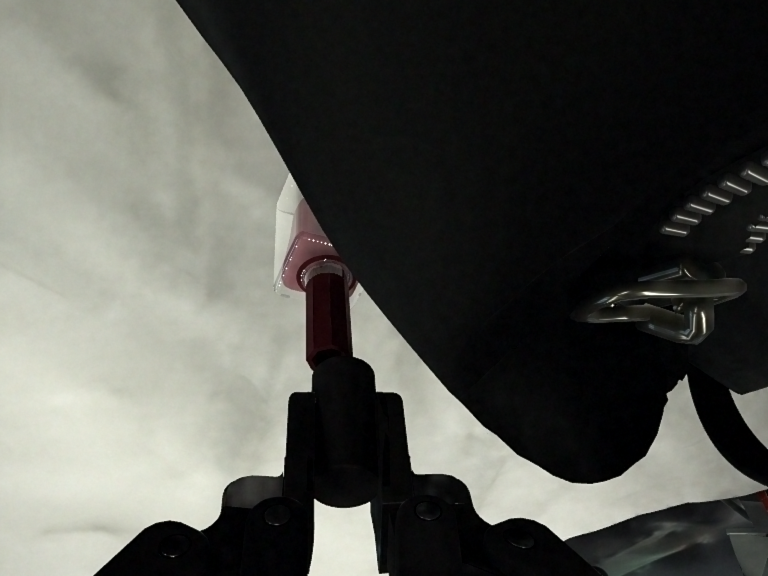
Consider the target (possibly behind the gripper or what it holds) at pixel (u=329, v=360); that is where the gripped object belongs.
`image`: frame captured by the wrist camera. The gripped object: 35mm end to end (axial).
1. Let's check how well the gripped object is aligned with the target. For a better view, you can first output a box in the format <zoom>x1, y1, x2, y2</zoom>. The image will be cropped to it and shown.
<zoom>250, 290, 480, 520</zoom>
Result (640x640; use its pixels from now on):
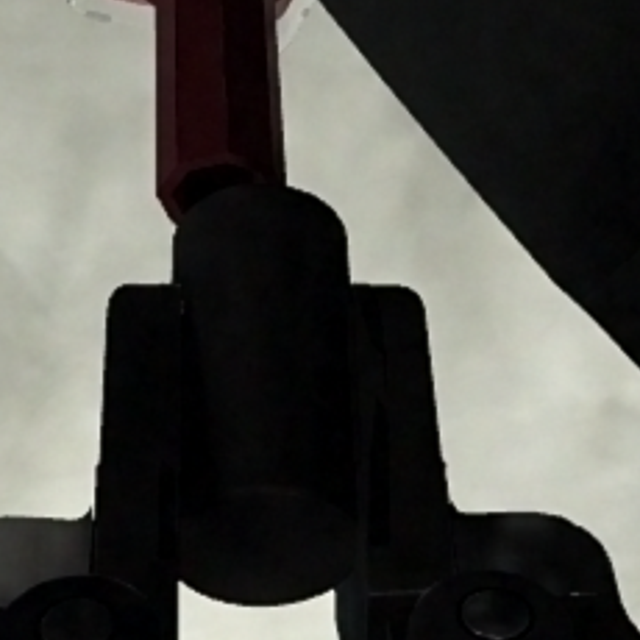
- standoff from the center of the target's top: 4 mm
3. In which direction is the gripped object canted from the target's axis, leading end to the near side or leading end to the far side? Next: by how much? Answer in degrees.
far side, 6°
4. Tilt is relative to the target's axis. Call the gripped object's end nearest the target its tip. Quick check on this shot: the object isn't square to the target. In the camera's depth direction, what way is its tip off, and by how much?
Away from the camera, 6°
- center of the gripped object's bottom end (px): [260, 242]
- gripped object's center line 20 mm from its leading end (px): [263, 409]
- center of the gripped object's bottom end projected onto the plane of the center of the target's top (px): [258, 206]
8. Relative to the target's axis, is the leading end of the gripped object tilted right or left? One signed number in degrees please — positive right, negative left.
1
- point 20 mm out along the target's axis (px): [228, 370]
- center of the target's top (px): [222, 195]
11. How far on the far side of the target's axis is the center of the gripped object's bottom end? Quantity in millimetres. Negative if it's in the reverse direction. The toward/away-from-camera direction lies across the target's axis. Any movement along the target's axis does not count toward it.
2
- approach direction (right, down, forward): [-0.08, -0.71, 0.70]
